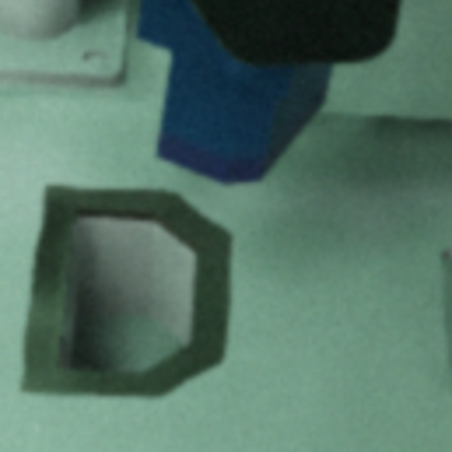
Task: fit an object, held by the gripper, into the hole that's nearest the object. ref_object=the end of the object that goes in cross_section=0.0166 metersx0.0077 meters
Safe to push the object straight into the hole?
Not yet. Tilt the object's back end 6° left and 4° to the near side, pivoting on its lower end. Roll it 21° counterclockwise, as seen from its back end. Shift the object 8 mm left and 6 mm to the near side. Then guide it straight in.
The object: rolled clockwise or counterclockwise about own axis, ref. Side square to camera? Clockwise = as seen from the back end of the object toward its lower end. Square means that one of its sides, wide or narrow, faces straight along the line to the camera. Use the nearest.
clockwise
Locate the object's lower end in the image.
(247,122)
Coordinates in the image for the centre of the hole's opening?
(130,290)
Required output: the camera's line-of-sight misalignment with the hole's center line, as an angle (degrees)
47
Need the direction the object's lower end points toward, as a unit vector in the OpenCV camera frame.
[-0.17, 0.68, 0.72]
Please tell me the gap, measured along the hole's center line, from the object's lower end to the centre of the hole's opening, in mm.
12
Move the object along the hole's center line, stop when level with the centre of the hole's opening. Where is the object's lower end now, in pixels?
(238,243)
